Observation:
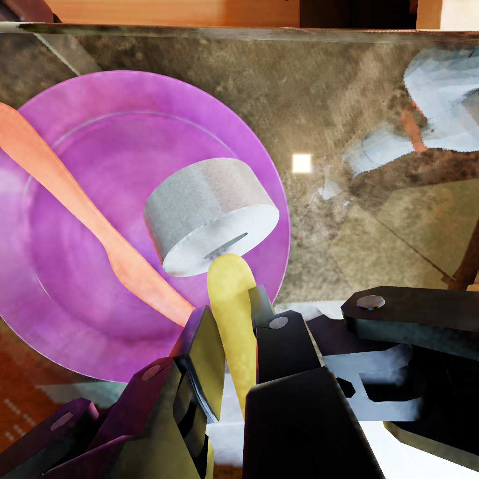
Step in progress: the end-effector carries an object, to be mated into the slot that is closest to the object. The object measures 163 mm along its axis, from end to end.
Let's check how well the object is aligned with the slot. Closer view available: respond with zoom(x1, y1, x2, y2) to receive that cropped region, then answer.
zoom(120, 160, 350, 390)
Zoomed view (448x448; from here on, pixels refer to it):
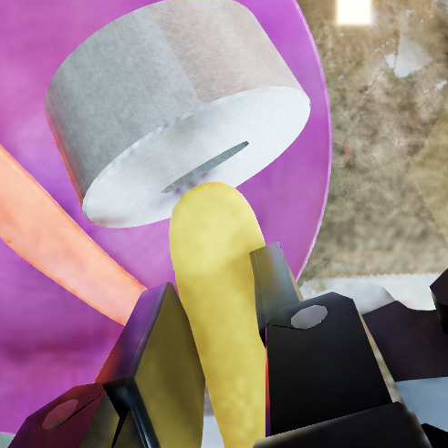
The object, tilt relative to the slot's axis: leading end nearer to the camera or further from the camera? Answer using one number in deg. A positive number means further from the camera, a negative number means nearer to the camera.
+1.5
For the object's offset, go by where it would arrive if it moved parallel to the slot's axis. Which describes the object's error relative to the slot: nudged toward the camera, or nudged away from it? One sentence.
It's nudged away from the camera.
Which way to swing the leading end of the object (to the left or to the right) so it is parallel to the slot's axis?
Left
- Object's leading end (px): x=199, y=184
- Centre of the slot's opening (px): x=205, y=167
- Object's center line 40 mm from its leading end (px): x=248, y=356
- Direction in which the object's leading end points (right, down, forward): [-0.29, -0.89, 0.36]
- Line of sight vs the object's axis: 71.3 degrees
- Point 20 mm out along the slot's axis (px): x=245, y=243
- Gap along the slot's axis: 0.0013 m
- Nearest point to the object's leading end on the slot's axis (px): x=207, y=172
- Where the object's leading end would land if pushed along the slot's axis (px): x=197, y=180
